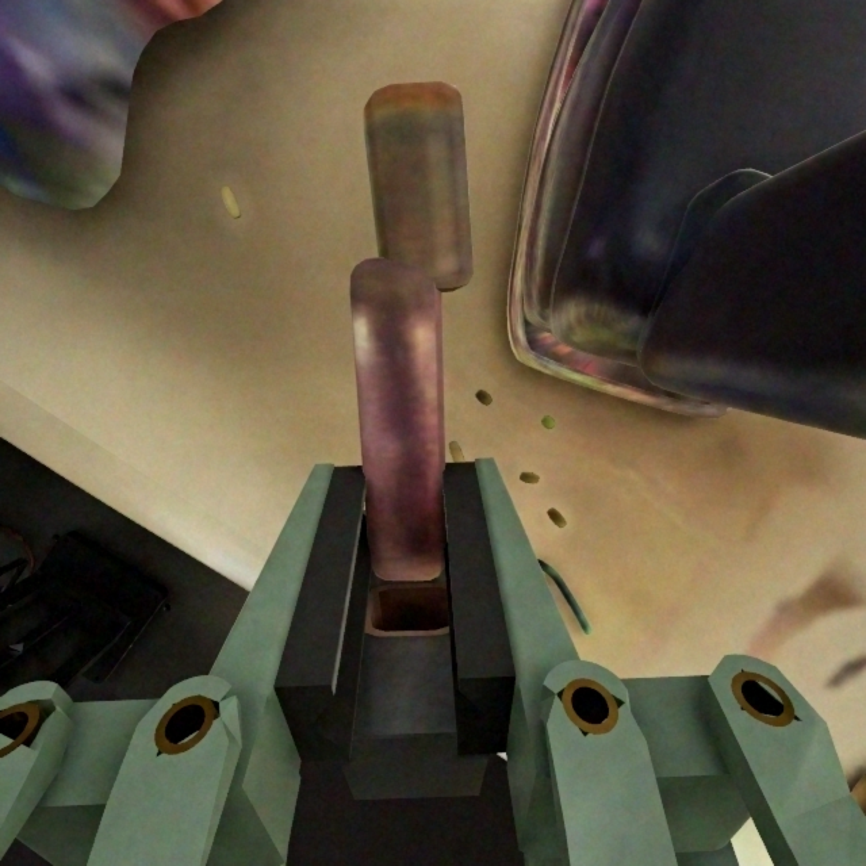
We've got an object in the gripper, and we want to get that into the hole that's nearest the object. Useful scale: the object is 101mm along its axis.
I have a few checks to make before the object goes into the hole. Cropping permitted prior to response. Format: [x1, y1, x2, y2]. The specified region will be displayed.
[200, 250, 590, 640]
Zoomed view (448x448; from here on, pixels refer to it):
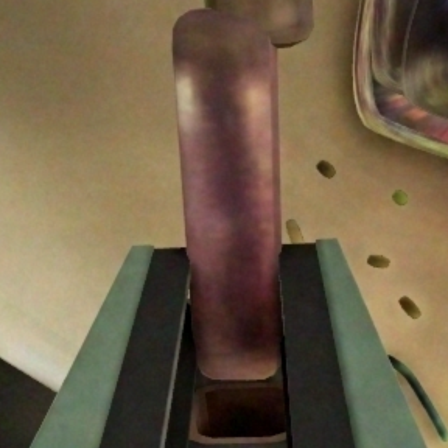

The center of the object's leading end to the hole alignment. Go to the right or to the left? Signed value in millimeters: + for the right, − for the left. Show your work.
Leading end at [243, 374], hole at [244, 411]
Gap along the axis ≈ 11.2 mm
Pushed straight in, it lands at [244, 402]
Its miss has a component of 0.4 px to the right
Scale that way ≈ 4.5 px/mm
Offset = 0.4 / 4.5 = 0.1 mm
Answer: -0.1

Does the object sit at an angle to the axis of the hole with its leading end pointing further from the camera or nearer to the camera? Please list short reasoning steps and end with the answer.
If it were straight, the object would be seen about 34° from end-on
It's seen about 57° from end-on
Its rear end leans 57 - 34 = 23° further from the camera, so its leading end points nearer to the camera
Answer: Nearer

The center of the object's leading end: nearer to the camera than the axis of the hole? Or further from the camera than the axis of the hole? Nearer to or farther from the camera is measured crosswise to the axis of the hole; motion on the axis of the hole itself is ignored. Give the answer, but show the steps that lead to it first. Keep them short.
Leading end at [243, 374], hole at [244, 411]
Gap along the axis ≈ 11.2 mm
Pushed straight in, it lands at [244, 402]
Its miss has a component of 8.7 px further from the camera
Scale that way ≈ 4.16 px/mm
Offset = 8.7 / 4.16 = 2.1 mm
Answer: Further

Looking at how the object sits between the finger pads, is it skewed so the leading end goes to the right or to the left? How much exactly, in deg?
Right, 1°
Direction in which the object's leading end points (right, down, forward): [0.04, 0.96, 0.27]
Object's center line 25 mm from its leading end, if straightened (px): [239, 293]
